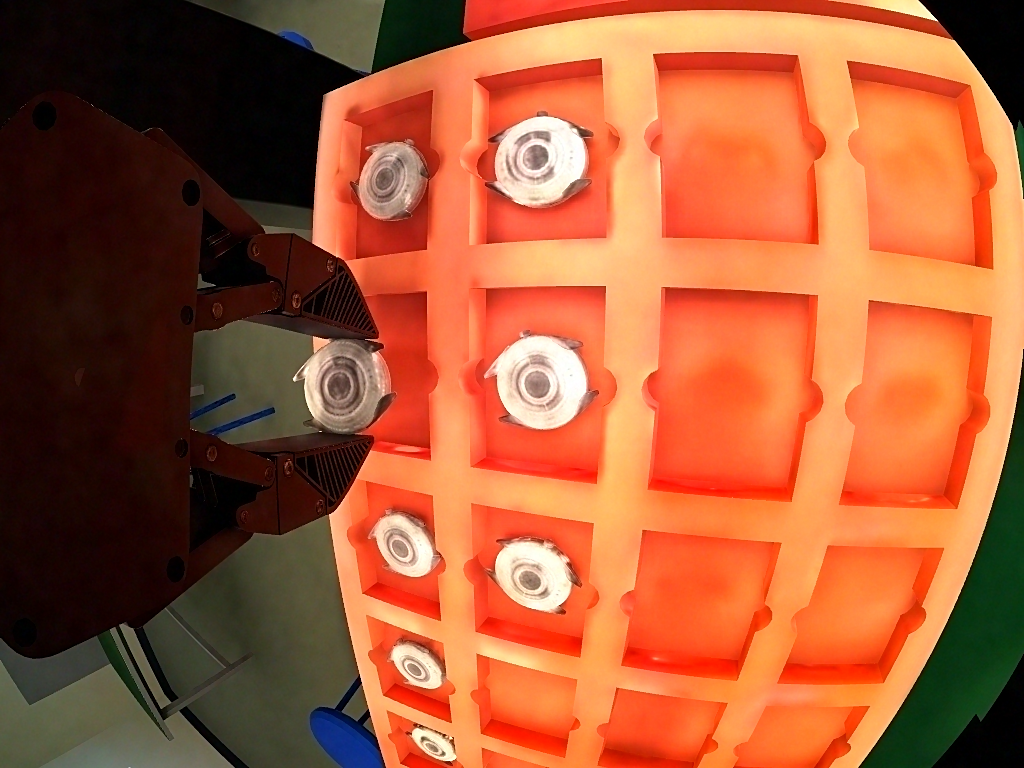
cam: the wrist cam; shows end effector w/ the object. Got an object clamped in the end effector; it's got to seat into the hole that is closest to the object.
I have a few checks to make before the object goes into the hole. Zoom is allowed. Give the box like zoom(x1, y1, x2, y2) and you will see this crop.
zoom(290, 200, 640, 550)
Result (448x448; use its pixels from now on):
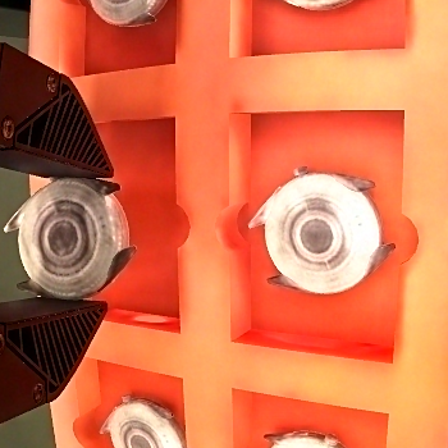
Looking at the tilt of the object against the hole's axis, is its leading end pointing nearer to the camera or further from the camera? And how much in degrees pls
further, 16.8°
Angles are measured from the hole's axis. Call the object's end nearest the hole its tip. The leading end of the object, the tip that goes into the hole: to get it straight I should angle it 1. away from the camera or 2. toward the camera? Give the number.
2
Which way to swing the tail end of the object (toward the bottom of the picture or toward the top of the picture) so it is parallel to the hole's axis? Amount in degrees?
down, 8.0°
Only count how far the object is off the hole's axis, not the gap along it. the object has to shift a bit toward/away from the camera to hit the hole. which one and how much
away, 5.8 mm
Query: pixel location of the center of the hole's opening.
(115, 224)
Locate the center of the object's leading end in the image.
(77, 238)
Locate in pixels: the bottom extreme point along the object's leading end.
(88, 297)
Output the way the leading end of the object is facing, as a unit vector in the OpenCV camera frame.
[0.17, 0.03, 0.99]
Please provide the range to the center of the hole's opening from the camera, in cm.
23.5 cm
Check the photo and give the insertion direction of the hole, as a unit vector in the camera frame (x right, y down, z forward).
[0.41, -0.17, 0.90]
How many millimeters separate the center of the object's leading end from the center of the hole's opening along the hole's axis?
27.9 mm
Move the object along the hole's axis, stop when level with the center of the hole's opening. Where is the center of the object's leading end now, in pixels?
(127, 226)
